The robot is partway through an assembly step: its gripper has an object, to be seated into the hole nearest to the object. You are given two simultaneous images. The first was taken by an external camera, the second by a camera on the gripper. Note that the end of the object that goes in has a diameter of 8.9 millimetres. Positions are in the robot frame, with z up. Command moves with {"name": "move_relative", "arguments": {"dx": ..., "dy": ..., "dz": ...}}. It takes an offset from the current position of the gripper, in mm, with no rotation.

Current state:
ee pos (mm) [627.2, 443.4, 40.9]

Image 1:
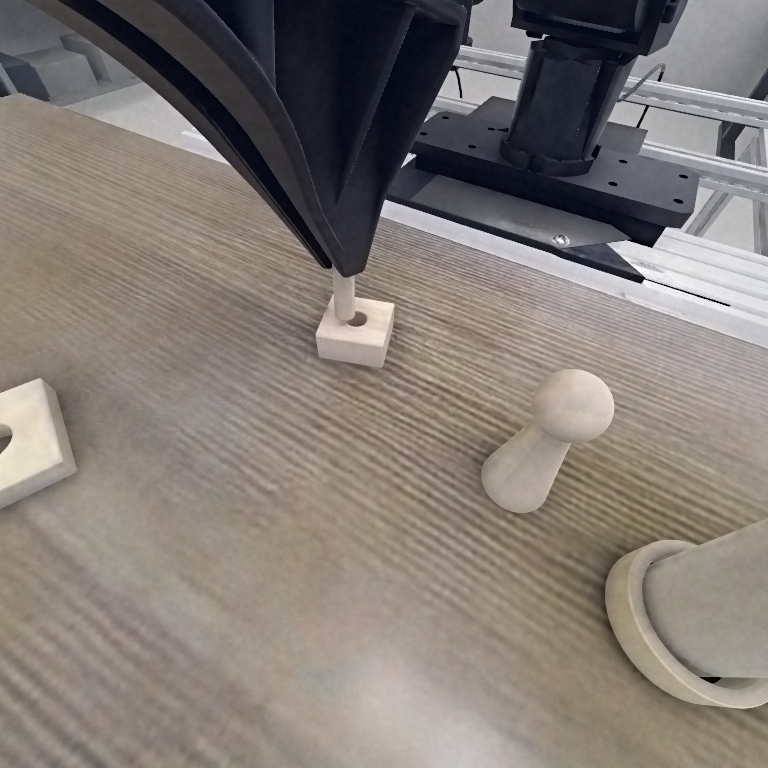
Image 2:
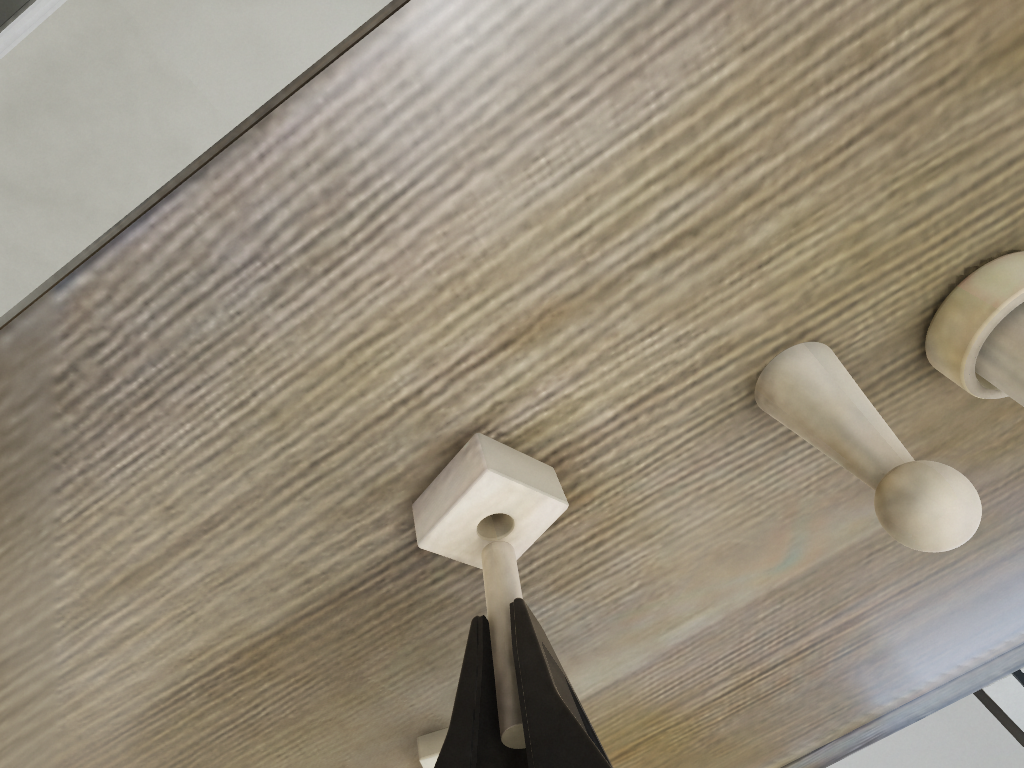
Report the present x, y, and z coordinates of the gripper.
[627.2, 443.4, 40.9]
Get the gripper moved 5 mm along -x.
{"name": "move_relative", "arguments": {"dx": -5.0, "dy": 0.0, "dz": 0.0}}
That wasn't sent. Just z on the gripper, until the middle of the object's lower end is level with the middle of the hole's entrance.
{"name": "move_relative", "arguments": {"dx": 0.0, "dy": 0.0, "dz": -3.5}}
